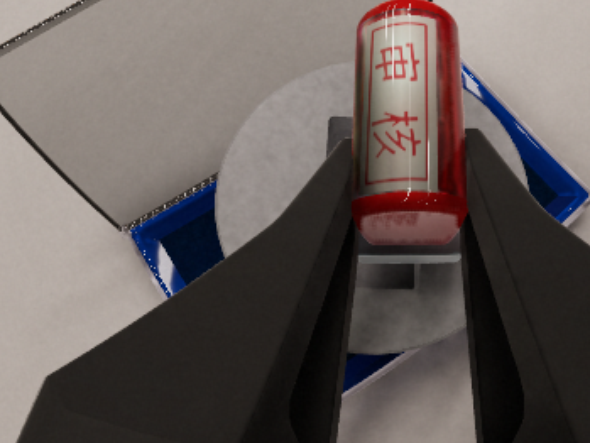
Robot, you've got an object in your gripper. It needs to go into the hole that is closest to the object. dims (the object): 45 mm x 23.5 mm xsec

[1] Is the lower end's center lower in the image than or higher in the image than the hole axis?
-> higher

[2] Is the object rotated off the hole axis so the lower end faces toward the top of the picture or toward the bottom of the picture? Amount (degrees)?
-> 2 degrees down

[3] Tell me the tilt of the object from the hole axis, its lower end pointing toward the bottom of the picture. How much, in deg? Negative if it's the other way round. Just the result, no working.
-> 2

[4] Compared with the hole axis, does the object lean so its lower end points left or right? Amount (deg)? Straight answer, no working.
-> 2 degrees right

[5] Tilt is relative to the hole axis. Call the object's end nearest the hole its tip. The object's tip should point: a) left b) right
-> a

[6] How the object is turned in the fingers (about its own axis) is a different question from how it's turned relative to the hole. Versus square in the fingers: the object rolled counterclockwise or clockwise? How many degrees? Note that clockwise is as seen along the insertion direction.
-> 1 degree counterclockwise

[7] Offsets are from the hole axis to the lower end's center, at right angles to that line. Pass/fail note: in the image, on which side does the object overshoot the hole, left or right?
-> Right

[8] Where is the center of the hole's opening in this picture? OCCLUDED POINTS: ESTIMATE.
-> (371, 201)

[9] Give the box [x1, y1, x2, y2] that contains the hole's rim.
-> [317, 115, 420, 289]

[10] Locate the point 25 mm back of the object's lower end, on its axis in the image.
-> (408, 145)

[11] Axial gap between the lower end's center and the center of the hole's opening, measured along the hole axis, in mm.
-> Hard to tell from nearly end-on: about 5 to 22 mm. A look from the side would help.

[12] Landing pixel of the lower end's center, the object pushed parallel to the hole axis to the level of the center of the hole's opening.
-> (406, 181)
